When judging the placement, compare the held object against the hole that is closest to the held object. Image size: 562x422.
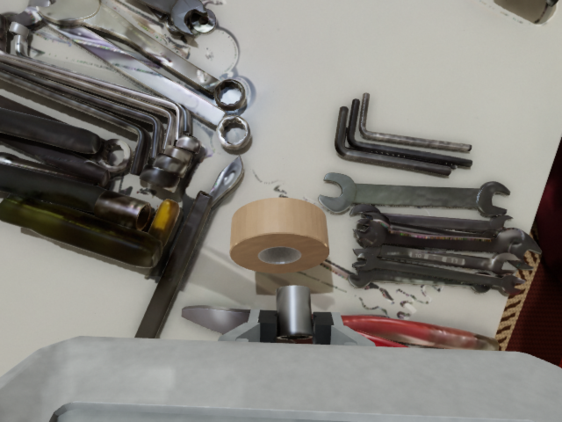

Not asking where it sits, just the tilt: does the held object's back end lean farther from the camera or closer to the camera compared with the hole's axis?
Farther
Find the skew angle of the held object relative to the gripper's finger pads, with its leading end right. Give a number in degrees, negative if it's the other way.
-4
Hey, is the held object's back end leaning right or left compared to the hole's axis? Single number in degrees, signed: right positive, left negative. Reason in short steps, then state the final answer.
Leading end at [292, 289]
20 mm back along its center line: [294, 325]
If it were straight, that would be at [294, 324]
The difference has a component of 0.4 px right
At about 1.8 px/mm, that's 0.4 / 1.8 = 0.2 mm
Its back end leans asin(0.2 / 20) = 1° that way, so its leading end points left
Answer: 1
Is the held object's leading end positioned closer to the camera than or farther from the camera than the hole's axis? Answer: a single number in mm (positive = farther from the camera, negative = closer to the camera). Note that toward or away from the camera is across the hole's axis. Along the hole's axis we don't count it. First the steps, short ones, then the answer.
Leading end at [292, 289], hole at [279, 255]
Gap along the axis ≈ 17.0 mm
Pushed straight in, it lands at [291, 261]
Its miss has a component of 6.4 px farther from the camera
Scale that way ≈ 0.66 px/mm
Offset = 6.4 / 0.66 = 9.7 mm
Answer: 9.7
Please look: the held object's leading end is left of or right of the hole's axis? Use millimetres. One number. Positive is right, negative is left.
7.1
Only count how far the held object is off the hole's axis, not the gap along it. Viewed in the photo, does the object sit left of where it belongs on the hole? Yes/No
No
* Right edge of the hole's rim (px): [300, 255]
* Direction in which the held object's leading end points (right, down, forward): [-0.03, -0.90, 0.43]
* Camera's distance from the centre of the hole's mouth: 20.1 cm
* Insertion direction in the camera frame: [-0.02, -0.86, 0.51]
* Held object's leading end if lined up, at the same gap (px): [280, 284]
